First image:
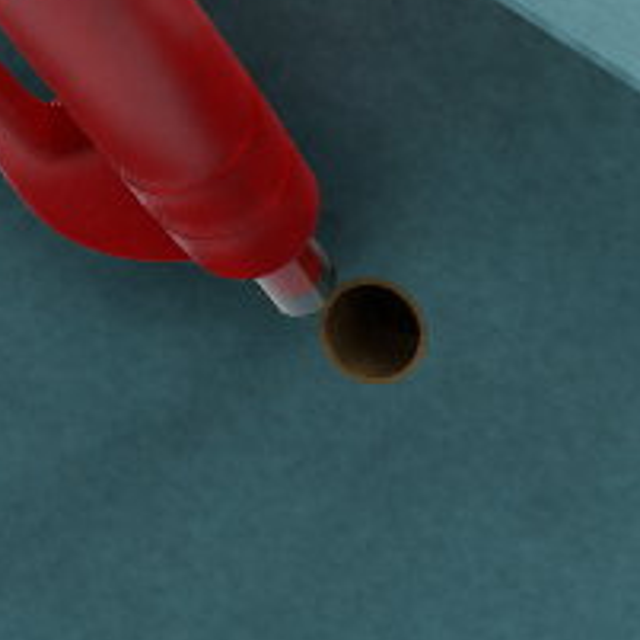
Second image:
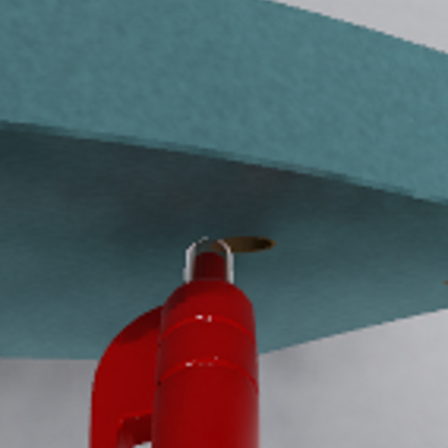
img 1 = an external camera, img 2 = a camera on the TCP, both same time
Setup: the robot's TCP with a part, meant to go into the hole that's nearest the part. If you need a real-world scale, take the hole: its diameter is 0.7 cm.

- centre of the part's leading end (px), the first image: [307, 289]
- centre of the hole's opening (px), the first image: [372, 331]
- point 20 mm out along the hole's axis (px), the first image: [293, 423]
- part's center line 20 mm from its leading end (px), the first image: [217, 168]
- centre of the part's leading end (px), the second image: [209, 251]
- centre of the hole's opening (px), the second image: [242, 245]
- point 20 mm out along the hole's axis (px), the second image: [251, 403]
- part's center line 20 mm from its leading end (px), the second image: [208, 354]
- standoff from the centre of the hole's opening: 1.6 mm
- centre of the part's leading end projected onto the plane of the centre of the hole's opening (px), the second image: [208, 238]
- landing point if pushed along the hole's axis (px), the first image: [313, 282]
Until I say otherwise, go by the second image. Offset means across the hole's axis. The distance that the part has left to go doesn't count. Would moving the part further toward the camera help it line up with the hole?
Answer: No
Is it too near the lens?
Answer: Yes
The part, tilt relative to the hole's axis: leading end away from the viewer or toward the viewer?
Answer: away
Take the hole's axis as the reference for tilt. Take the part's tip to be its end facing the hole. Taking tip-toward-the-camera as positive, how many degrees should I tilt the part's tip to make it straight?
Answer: 41 degrees
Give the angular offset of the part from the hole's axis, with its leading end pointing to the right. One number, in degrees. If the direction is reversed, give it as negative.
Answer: 1
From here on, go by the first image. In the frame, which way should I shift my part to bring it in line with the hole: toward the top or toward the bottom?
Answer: bottom
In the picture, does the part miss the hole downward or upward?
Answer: It misses upward in the picture.
